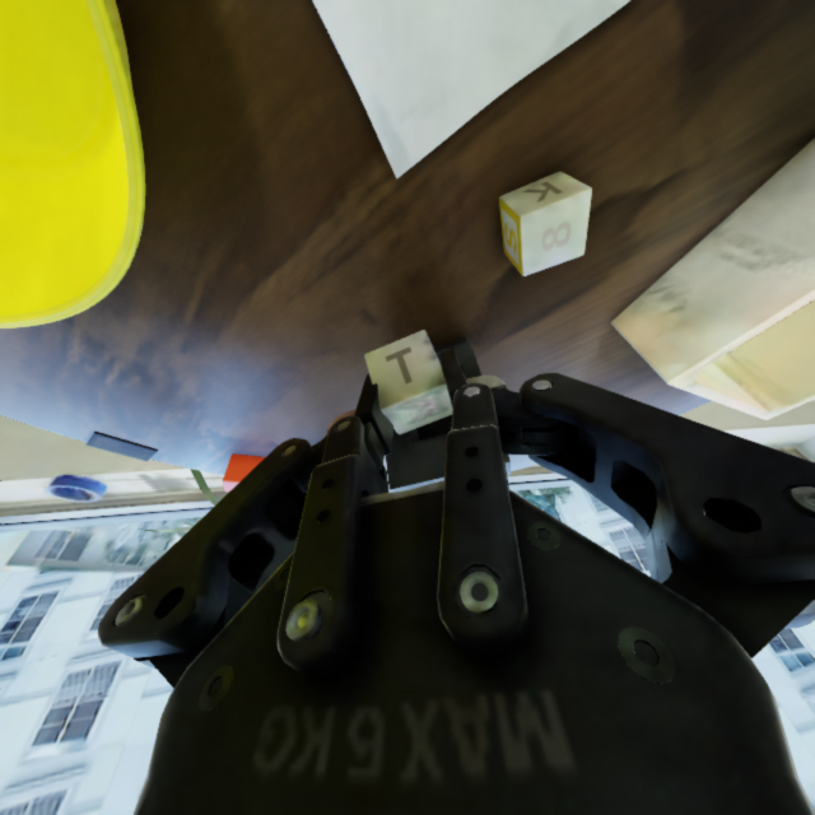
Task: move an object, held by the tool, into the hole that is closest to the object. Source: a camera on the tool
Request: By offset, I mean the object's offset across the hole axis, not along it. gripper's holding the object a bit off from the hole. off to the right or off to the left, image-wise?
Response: to the left
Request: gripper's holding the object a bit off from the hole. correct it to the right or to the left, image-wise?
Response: to the right
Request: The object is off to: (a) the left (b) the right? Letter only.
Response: a
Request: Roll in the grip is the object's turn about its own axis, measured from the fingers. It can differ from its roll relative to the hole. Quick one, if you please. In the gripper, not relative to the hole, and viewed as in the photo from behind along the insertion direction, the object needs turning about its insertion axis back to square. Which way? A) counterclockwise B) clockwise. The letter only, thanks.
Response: B
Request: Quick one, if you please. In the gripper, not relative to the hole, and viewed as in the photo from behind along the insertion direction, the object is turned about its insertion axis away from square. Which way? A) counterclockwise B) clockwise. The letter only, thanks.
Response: A
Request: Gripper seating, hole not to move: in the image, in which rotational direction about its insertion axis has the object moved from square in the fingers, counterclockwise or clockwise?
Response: Counterclockwise
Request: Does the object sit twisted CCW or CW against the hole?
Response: It sits twisted 8° CCW.
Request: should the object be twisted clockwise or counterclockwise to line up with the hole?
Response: clockwise
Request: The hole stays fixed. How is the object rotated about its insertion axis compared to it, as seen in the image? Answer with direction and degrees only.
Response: counterclockwise 8 degrees
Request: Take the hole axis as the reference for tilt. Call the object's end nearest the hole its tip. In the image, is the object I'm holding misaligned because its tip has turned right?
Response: No
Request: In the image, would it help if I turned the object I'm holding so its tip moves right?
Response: Yes
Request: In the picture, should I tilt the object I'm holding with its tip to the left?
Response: No
